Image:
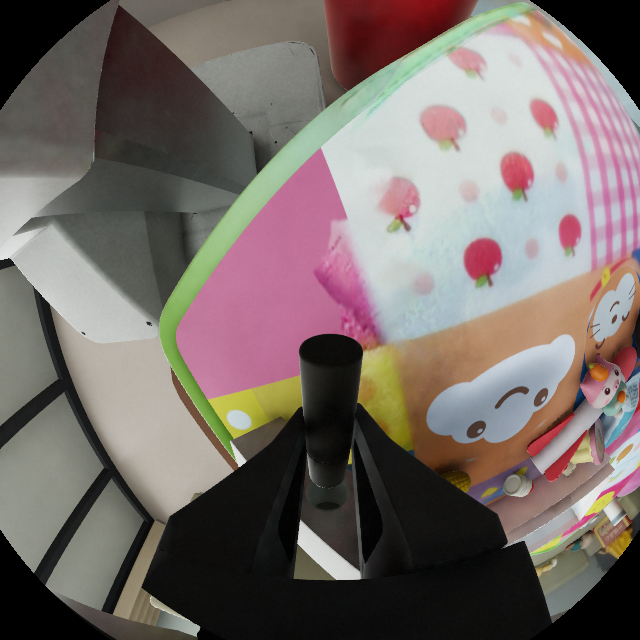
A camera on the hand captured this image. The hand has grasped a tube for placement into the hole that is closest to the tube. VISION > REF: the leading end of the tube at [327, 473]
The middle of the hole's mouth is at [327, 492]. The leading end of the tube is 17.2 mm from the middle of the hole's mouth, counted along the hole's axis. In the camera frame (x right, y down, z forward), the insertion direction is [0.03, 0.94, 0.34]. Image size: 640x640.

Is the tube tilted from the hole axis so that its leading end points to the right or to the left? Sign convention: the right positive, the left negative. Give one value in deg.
-1.2
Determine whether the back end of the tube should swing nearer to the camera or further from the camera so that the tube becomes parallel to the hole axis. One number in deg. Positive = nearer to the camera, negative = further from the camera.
-5.6
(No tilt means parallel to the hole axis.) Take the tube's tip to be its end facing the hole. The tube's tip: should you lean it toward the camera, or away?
toward
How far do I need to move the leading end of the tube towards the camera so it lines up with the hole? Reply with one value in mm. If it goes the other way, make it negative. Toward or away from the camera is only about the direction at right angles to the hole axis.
+0.3
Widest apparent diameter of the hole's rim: 44 px
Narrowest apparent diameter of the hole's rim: 35 px
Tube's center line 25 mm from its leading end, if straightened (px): [327, 440]
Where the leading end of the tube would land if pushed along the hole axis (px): [327, 491]
